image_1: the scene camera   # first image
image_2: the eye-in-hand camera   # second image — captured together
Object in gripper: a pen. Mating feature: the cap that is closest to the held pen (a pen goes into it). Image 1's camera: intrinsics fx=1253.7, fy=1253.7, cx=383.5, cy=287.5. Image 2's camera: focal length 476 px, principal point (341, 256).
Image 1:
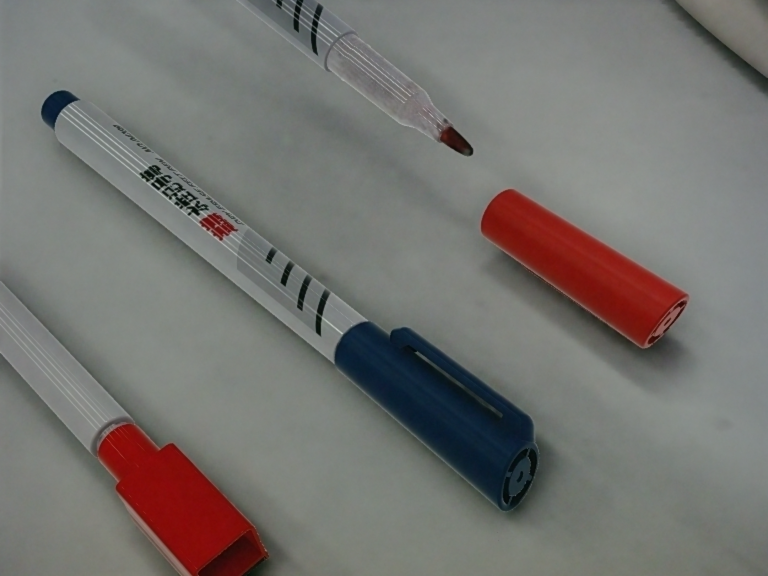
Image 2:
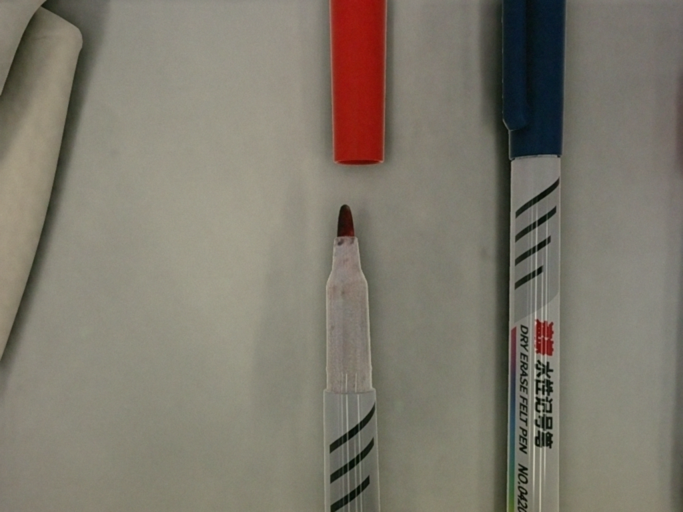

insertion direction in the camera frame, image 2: [-0.01, -1.00, -0.08]
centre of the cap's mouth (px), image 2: (358, 162)

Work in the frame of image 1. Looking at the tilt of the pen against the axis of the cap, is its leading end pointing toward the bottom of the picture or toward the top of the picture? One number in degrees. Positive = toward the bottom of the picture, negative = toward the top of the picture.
6

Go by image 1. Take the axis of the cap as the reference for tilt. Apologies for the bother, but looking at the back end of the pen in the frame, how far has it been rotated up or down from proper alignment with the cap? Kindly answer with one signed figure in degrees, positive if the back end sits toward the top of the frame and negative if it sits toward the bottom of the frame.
+6°
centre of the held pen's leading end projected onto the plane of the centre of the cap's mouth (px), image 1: (506, 175)
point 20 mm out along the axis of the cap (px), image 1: (427, 167)

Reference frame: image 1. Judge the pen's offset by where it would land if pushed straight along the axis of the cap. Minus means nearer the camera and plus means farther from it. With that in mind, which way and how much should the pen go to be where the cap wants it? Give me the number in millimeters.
+5.1 mm

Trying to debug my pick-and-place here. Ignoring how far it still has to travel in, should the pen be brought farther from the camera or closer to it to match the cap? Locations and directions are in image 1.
Farther
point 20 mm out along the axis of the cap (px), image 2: (359, 254)
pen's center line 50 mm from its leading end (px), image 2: (351, 464)
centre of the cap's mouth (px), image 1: (499, 213)
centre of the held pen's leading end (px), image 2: (345, 204)
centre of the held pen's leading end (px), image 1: (472, 154)

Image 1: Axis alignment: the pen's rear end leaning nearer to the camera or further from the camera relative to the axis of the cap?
nearer

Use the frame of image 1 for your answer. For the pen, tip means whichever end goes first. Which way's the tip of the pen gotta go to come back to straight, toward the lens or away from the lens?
Toward
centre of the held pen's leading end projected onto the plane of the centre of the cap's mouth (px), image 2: (344, 158)

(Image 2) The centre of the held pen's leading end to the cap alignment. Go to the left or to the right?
right
